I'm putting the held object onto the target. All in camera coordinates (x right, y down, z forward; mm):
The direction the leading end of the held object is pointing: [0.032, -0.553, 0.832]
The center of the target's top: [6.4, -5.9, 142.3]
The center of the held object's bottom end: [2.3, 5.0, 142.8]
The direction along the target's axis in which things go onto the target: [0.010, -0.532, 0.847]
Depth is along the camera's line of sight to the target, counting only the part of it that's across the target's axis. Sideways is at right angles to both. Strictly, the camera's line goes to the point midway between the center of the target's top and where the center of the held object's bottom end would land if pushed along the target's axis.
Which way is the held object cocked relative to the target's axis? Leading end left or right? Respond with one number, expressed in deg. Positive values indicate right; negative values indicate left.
1

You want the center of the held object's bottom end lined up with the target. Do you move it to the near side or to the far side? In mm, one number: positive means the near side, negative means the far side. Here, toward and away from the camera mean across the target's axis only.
9.4

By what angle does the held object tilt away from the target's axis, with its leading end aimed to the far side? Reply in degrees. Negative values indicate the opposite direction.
-1

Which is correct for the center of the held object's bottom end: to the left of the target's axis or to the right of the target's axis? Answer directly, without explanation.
left
